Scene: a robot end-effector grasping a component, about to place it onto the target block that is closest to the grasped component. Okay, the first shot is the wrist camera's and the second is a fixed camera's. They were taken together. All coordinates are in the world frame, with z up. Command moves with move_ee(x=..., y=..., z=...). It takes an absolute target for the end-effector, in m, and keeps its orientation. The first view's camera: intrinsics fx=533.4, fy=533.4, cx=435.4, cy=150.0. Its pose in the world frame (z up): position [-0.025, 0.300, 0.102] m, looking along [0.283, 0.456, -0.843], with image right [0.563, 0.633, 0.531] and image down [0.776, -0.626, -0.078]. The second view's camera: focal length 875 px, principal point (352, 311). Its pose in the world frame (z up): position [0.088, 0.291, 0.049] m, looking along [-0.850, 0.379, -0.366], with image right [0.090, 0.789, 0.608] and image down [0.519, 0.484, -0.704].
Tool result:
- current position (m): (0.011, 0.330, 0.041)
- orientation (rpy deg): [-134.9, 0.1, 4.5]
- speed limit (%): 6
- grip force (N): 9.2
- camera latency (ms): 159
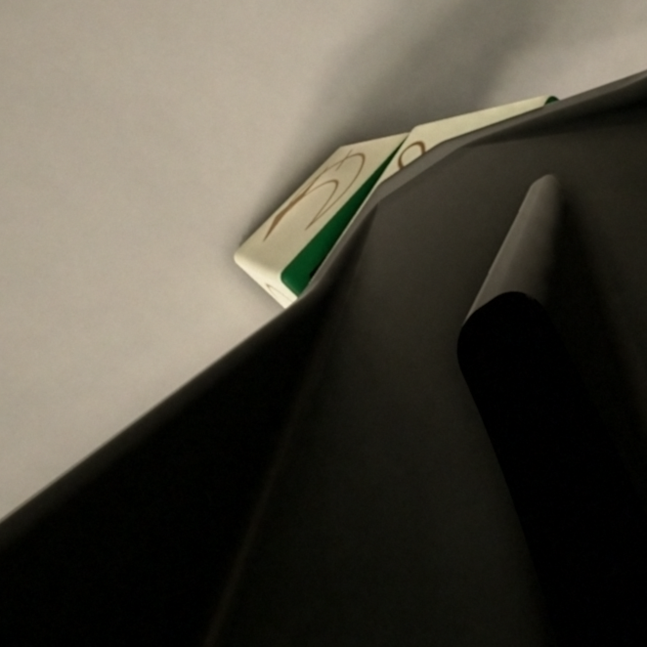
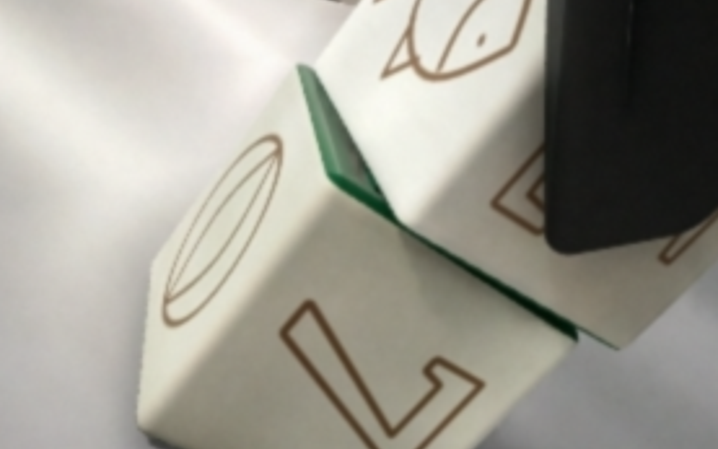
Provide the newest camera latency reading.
159 ms
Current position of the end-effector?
(0.011, 0.330, 0.041)
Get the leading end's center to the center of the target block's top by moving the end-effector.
move_ee(x=0.010, y=0.327, z=0.041)
